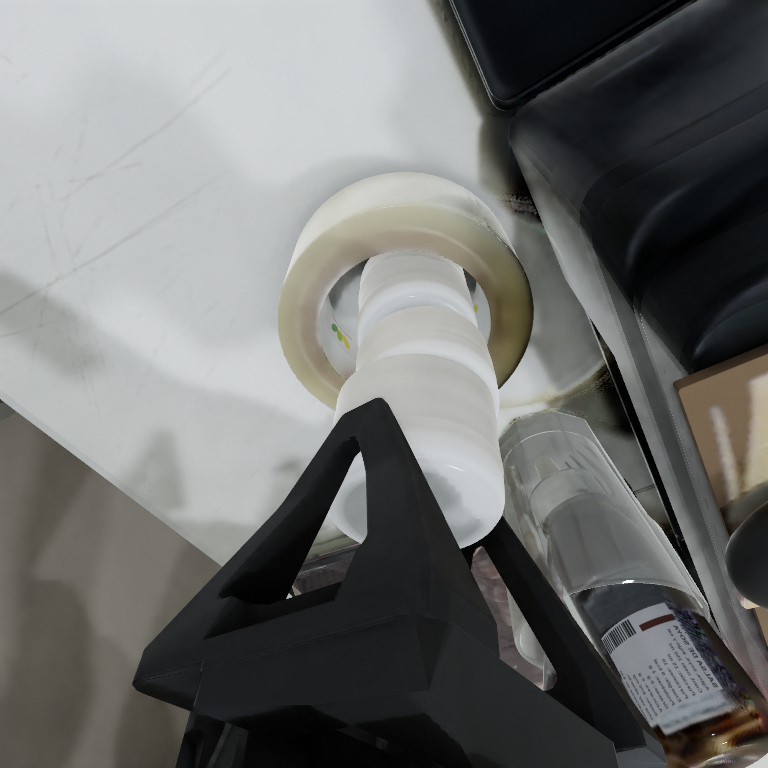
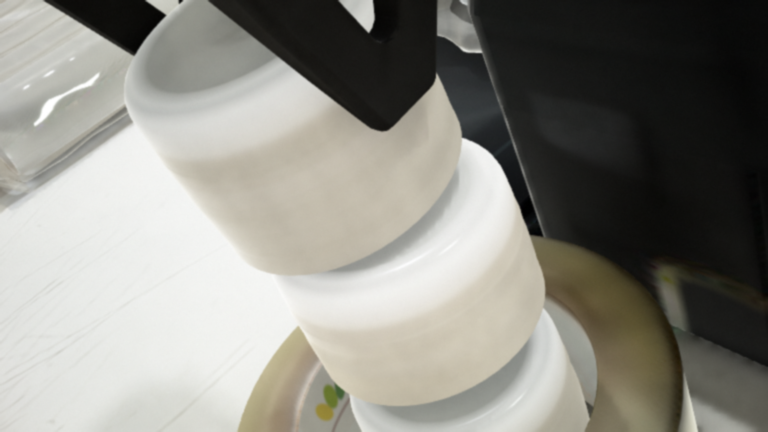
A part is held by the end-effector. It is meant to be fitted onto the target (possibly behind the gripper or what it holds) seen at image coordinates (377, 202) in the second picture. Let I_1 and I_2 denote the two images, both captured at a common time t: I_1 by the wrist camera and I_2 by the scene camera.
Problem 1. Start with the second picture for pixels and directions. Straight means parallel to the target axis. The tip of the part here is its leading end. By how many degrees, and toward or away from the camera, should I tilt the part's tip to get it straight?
6 degrees, toward the camera.
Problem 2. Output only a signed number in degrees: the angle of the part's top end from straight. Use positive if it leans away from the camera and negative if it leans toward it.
-6
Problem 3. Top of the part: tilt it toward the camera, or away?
Away
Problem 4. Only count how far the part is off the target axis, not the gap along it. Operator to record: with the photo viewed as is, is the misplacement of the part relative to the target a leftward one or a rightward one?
Leftward
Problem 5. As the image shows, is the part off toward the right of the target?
No
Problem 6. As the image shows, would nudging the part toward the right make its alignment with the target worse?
No
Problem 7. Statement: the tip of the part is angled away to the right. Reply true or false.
true
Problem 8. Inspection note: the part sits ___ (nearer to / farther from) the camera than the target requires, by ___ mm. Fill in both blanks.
Farther from, 6.9 mm
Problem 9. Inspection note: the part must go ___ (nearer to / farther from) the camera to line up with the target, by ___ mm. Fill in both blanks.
Nearer to, 6.9 mm
